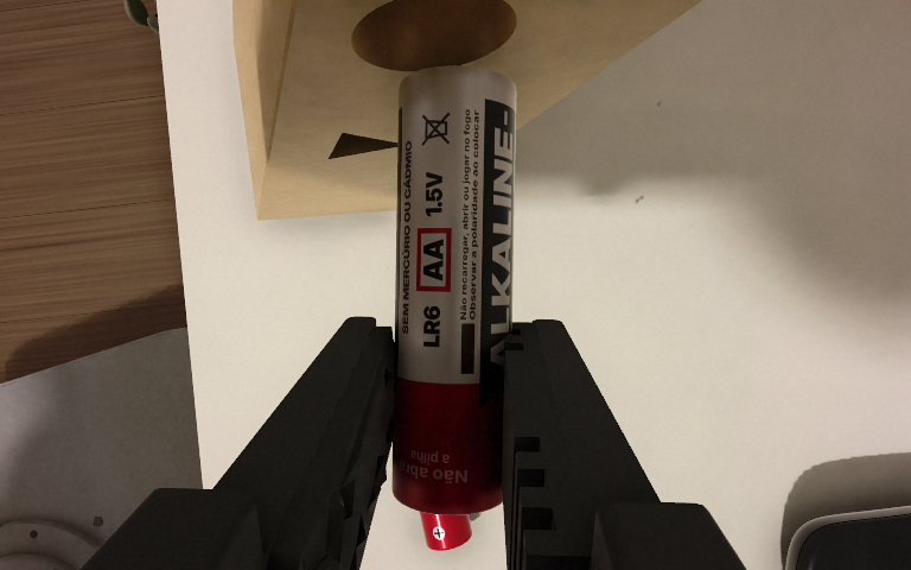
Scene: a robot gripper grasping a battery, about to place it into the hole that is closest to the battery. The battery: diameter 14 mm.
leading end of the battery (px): (457, 84)
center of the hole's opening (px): (434, 36)
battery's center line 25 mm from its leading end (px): (454, 293)
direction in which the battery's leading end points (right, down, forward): [0.02, -1.00, -0.01]
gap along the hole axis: 3.2 mm
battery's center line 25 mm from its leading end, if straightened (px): (486, 291)
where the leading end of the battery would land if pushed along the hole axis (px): (454, 57)
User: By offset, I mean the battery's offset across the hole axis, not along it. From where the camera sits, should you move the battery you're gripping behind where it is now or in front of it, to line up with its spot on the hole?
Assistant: In front
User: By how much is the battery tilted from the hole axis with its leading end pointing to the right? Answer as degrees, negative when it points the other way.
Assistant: +9
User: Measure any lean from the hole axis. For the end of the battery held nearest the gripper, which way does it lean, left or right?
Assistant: left
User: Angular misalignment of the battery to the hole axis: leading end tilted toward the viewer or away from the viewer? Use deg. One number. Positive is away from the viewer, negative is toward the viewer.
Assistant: -1
